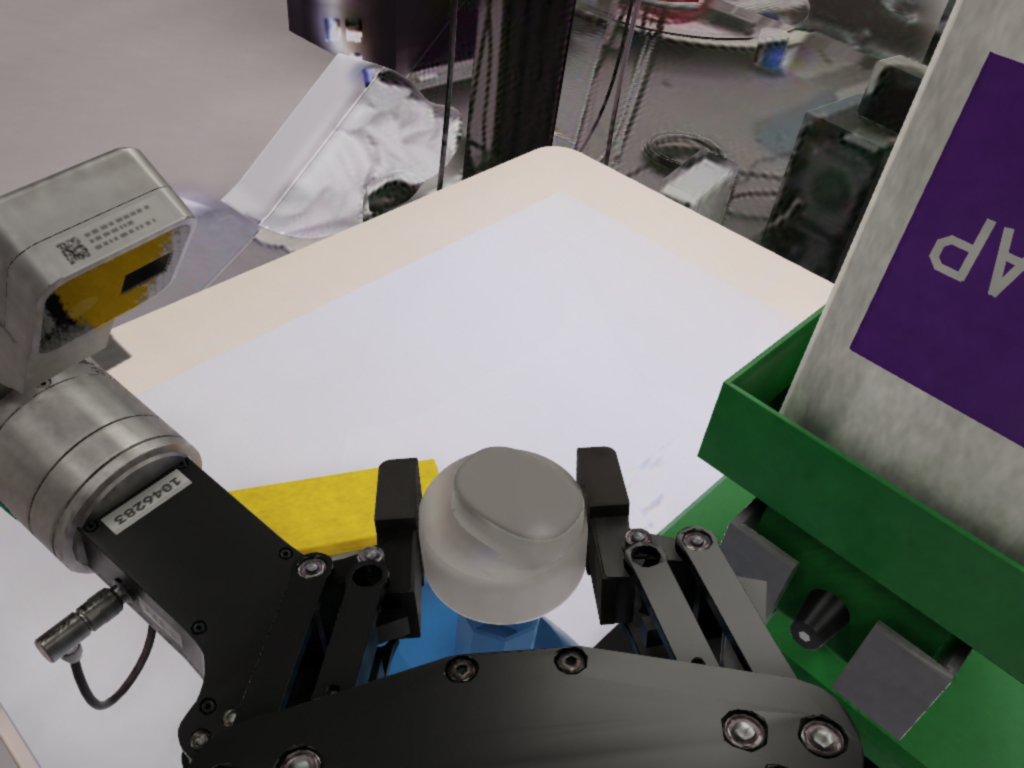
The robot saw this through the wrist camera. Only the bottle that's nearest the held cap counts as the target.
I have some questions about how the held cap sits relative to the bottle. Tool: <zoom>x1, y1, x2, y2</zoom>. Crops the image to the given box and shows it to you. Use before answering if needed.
<zoom>390, 440, 650, 700</zoom>
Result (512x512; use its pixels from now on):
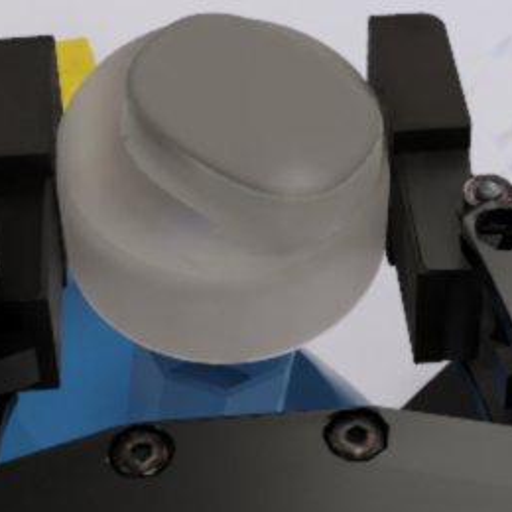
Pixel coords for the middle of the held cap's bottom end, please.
(225, 221)
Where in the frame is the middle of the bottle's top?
(219, 322)
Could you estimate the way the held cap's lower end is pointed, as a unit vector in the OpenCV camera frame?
[0.02, 0.72, 0.69]
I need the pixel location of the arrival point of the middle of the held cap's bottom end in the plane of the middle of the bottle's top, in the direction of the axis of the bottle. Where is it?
(212, 309)
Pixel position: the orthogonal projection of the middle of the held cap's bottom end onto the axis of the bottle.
(232, 235)
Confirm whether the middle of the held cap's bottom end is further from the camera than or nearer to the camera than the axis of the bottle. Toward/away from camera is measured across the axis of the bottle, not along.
further
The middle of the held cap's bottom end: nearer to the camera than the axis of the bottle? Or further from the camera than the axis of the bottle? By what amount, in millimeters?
further, 1.5 mm
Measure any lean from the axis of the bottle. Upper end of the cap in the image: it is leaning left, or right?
left
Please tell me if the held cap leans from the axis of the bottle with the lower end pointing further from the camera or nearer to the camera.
further
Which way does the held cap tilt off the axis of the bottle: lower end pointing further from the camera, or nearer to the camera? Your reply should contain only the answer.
further
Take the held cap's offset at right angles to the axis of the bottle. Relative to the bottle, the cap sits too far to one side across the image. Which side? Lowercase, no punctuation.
left
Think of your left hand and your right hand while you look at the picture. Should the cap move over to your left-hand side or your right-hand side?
It should move over to the right-hand side.
